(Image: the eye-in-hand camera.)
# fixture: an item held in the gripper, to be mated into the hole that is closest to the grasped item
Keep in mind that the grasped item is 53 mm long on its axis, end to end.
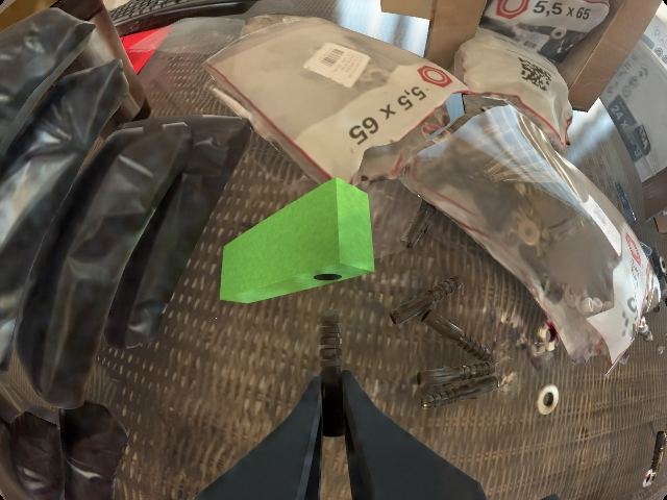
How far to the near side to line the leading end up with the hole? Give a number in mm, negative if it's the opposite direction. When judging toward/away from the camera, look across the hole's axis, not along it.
8.9

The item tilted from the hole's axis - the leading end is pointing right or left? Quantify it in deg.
0°
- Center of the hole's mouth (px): (327, 277)
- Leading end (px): (329, 310)
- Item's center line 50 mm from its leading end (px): (333, 427)
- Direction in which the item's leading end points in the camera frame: [-0.04, -0.92, 0.39]
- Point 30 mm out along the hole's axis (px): (329, 352)

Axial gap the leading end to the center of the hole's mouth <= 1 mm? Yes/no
No
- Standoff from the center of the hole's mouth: 12.4 mm
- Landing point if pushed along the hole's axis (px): (328, 282)
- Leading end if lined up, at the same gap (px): (328, 307)
